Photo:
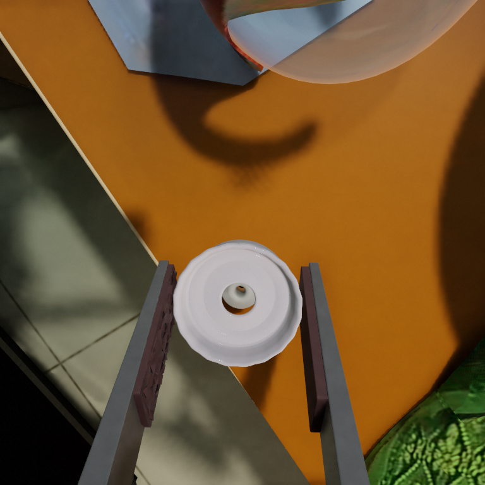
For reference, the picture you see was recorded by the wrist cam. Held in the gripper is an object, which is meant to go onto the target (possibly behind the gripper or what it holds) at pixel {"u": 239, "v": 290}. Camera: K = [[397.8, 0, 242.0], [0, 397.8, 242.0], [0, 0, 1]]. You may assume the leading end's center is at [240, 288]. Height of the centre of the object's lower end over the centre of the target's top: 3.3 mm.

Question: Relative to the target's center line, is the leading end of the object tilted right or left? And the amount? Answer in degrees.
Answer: 4° left

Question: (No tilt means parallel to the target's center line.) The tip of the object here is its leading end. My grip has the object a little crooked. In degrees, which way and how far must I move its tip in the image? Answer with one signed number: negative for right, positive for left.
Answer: -4°

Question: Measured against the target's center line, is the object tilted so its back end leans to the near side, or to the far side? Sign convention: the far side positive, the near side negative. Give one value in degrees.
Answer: -2

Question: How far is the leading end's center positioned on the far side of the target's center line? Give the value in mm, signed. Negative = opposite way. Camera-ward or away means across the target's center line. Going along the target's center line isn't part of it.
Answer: -2

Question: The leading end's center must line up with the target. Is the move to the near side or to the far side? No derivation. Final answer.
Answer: far side
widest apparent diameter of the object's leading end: 99 px
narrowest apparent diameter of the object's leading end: 95 px
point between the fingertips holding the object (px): [238, 282]
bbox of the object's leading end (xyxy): [191, 239, 289, 334]
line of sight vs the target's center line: 19°
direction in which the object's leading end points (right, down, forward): [0.04, -0.18, 0.98]
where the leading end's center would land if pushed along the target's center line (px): [240, 285]
